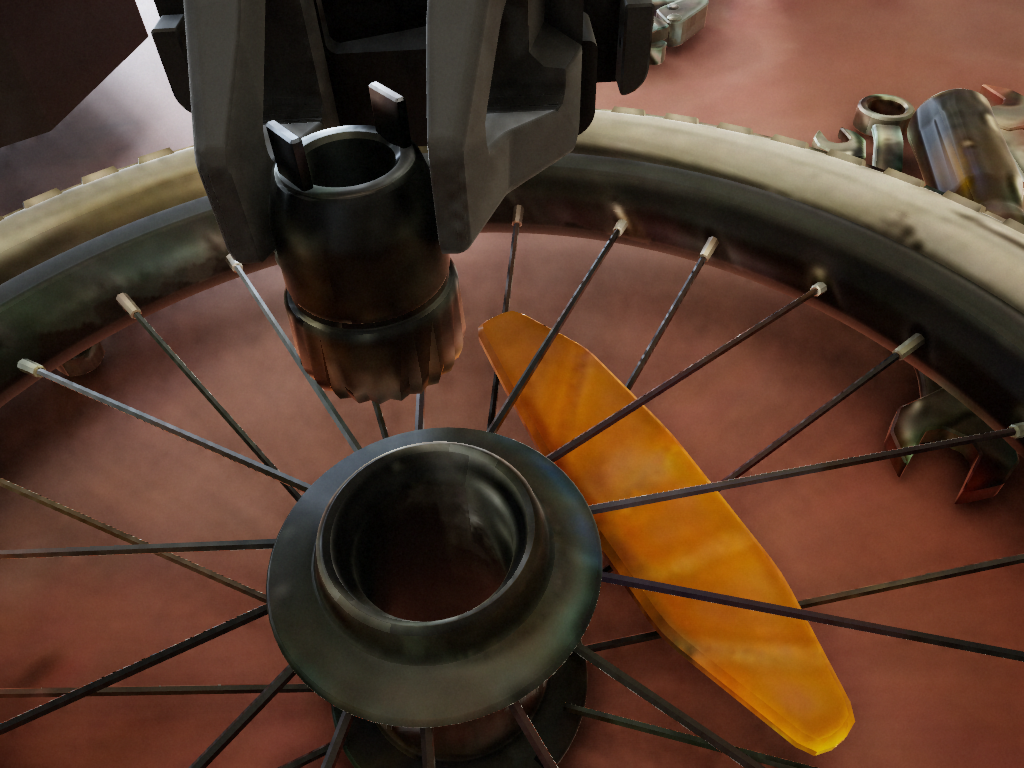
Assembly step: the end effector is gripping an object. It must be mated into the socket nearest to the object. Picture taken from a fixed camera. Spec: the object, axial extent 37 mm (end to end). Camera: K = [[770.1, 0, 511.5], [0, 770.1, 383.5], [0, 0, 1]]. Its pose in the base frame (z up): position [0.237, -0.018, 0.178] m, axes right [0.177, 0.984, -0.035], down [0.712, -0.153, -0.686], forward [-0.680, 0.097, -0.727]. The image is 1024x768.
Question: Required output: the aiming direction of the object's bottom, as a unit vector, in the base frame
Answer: [0.01, -0.01, -1.00]

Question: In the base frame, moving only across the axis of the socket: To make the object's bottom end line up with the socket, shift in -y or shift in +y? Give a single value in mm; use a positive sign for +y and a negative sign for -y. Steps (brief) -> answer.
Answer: Move right ≈ 1.0 mm, along [-0.07, 1.00, 0.00]
Move away from the camera ≈ -8.9 mm, along [-1.00, -0.07, 0.00]
y: 1.0 × 1.0 + -8.9 × -0.07 = 1.6 mm
Answer: 1.6

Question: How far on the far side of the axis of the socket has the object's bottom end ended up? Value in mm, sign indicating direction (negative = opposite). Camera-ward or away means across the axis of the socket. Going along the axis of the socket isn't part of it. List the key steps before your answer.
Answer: Bottom at (385, 350), socket at (429, 526)
Gap along the axis ≈ 33.5 mm
Pushed straight in, it lands at (414, 486)
Its miss has a component of 42.3 px away from the camera
Scale that way ≈ 4.75 px/mm
Offset = 42.3 / 4.75 = 8.9 mm
Answer: 8.9

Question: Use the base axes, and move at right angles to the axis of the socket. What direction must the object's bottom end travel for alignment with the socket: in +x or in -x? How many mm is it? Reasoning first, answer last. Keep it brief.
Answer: Move right ≈ 1.0 mm, along [-0.07, 1.00, 0.00]
Move away from the camera ≈ -8.9 mm, along [-1.00, -0.07, 0.00]
x: 1.0 × -0.07 + -8.9 × -1.0 = 8.8 mm
Answer: +x, 8.8 mm

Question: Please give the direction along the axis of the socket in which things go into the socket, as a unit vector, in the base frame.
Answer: [0.00, 0.00, -1.00]

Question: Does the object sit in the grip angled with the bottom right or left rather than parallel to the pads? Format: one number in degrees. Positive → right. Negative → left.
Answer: -1

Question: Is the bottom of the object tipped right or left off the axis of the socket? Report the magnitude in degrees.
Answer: Left, 1°
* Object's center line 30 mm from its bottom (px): (348, 166)
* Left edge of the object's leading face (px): (305, 365)
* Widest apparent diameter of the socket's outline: 204 px
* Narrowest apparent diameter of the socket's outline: 170 px
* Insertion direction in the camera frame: [0.04, 0.69, 0.73]
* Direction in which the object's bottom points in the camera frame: [0.03, 0.69, 0.72]
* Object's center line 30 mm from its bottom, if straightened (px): (345, 167)
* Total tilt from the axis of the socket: 1°
